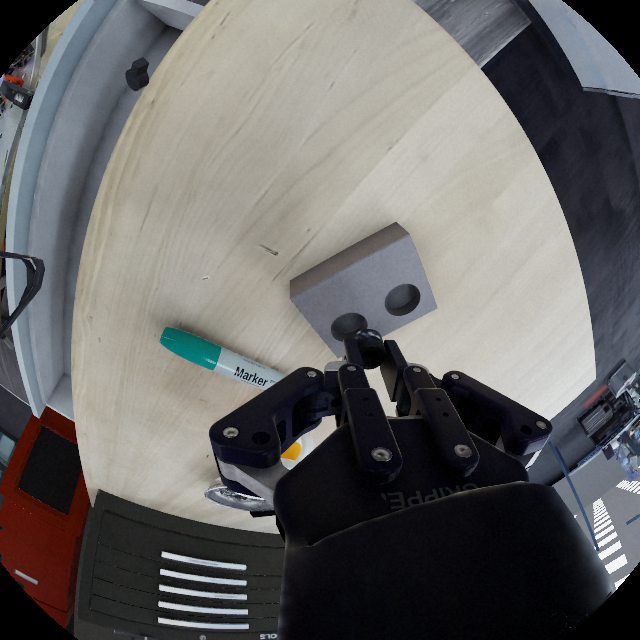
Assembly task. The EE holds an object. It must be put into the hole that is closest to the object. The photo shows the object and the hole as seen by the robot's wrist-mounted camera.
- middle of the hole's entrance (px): (349, 328)
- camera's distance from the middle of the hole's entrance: 19.1 cm
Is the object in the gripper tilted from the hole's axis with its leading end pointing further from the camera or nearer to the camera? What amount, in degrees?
further, 7 deg
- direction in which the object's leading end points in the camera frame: [0.03, -0.53, 0.85]
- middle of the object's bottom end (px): (366, 341)
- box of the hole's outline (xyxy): [330, 312, 367, 342]
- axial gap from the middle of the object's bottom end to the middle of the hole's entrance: 16.5 mm
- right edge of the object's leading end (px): (382, 337)
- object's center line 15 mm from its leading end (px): (369, 356)
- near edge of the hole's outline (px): (344, 313)
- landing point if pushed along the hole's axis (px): (361, 326)
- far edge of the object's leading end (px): (370, 353)
